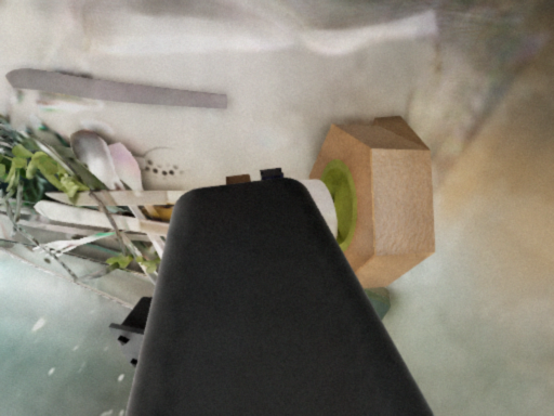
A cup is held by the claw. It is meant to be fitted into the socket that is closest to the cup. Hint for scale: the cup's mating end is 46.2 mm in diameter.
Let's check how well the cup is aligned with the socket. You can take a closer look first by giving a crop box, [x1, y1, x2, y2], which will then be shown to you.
[220, 140, 400, 320]
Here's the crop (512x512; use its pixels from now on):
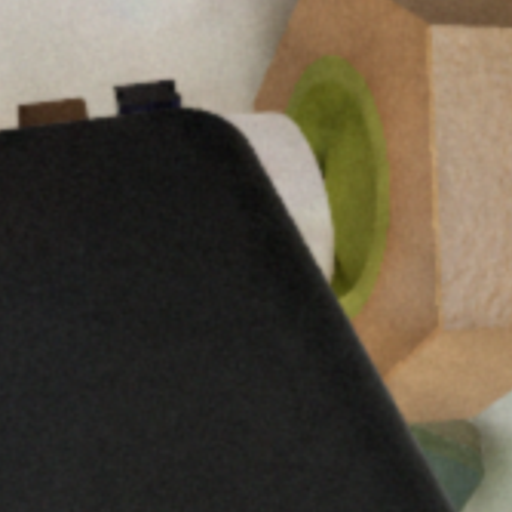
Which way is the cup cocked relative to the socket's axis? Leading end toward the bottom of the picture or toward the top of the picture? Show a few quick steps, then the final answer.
Leading end at (293,208)
10 mm back along its center line: (251,217)
If it were straight, that would be at (251,209)
The difference has a component of 7.9 px toward the bottom of the picture
At about 4.51 px/mm, that's 7.9 / 4.51 = 1.8 mm
Its tail end leans asin(1.8 / 10) = 10° that way, so its leading end points toward the top of the picture
Final answer: Up
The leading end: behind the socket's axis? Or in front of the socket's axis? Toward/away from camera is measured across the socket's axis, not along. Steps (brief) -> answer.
Leading end at (293,208), socket at (324,189)
Gap along the axis ≈ 9.1 mm
Pushed straight in, it lands at (330,207)
Its miss has a component of 5.7 px toward the viewer
Scale that way ≈ 1.83 px/mm
Offset = 5.7 / 1.83 = 3.1 mm
Final answer: In front
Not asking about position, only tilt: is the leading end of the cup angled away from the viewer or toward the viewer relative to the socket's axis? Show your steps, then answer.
If it were straight, the cup would be seen about 68° from end-on
It's seen about 70° from end-on
Its tail end leans 70 - 68 = 2° away from the viewer, so its leading end points toward the viewer
Final answer: Toward
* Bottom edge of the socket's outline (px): (327,300)
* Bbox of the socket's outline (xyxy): [283, 79, 376, 300]
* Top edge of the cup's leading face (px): (275,111)
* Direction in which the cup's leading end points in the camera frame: [0.96, -0.19, 0.21]
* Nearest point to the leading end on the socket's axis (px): (287,190)
